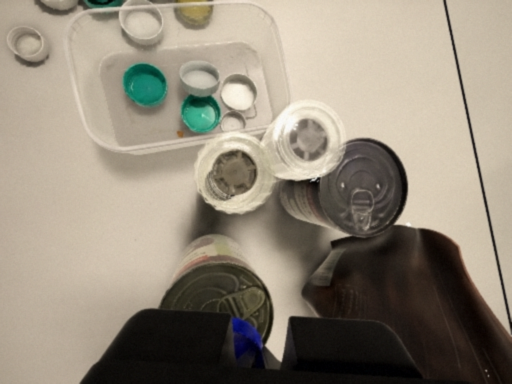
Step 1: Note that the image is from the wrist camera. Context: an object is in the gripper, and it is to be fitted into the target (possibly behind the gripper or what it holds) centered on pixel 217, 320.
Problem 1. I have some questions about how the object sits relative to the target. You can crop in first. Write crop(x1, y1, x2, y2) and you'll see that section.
crop(100, 144, 340, 384)
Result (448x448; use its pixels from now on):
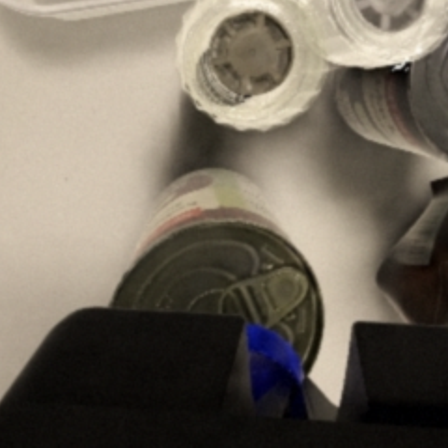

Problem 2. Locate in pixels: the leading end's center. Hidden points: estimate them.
[242, 374]

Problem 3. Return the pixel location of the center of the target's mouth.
[219, 329]

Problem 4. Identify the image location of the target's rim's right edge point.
[321, 306]

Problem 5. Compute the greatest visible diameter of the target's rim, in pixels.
227 px

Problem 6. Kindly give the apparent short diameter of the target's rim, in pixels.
202 px

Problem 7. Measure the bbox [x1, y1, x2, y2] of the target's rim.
[106, 222, 321, 437]

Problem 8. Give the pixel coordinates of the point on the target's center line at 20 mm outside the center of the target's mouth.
[222, 365]

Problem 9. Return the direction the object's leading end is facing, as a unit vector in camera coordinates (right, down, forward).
[0.03, -0.19, 0.98]

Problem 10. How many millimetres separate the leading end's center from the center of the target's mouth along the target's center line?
9.9 mm

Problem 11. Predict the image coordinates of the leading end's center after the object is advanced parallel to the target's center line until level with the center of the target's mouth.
[239, 355]

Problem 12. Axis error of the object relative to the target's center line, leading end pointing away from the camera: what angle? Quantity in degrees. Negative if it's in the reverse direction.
-10

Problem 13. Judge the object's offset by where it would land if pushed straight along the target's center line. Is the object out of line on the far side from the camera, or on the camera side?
On the far side from the camera, 10.5 mm.

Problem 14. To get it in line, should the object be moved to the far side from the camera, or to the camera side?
To the camera side, 10.5 mm.

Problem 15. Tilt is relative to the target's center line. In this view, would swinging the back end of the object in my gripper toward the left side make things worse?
Yes
